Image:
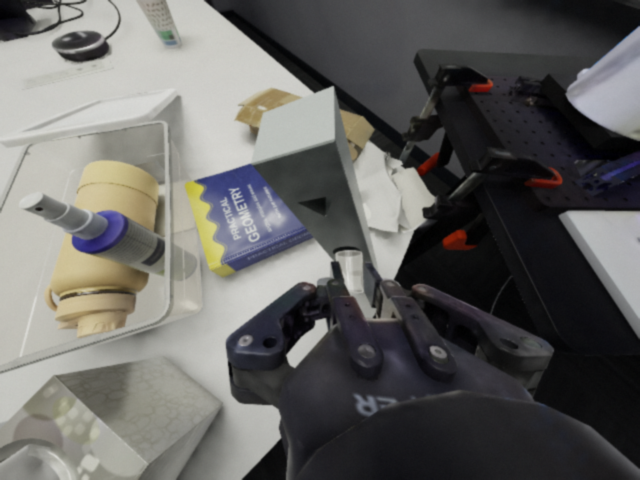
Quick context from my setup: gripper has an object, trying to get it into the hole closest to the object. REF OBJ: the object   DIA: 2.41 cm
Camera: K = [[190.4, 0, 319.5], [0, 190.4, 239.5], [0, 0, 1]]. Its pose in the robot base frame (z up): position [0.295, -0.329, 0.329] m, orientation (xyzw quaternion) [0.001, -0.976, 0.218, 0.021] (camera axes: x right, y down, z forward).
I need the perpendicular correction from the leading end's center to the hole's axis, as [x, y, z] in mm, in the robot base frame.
[2.0, -0.1, -0.7]
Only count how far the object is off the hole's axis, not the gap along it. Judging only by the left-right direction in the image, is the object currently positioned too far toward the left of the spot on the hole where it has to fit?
No
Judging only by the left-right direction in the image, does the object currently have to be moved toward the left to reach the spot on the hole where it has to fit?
Yes
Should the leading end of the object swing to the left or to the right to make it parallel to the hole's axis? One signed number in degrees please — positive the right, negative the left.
0.1
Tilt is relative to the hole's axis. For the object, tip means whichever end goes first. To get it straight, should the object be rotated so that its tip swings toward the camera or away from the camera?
Away from the camera
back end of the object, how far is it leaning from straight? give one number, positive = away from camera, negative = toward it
+6.0°
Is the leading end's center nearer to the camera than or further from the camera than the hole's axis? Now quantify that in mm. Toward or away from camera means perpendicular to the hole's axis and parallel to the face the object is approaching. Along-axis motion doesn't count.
Can't tell exactly from this view: probably between 3 mm nearer and 8 mm further. A closer look or another angle would help.
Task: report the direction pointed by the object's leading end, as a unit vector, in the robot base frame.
[-0.01, -0.99, 0.10]
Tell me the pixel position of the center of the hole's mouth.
[346, 251]
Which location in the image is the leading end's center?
[348, 253]
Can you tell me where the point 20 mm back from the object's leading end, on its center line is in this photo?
[349, 275]
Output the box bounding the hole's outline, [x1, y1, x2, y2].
[332, 246, 360, 256]
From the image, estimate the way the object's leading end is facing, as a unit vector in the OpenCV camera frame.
[0.01, -0.94, 0.33]
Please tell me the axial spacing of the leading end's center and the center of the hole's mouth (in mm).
2
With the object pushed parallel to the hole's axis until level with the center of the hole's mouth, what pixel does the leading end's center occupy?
[348, 251]
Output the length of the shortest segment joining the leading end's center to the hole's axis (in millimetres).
2
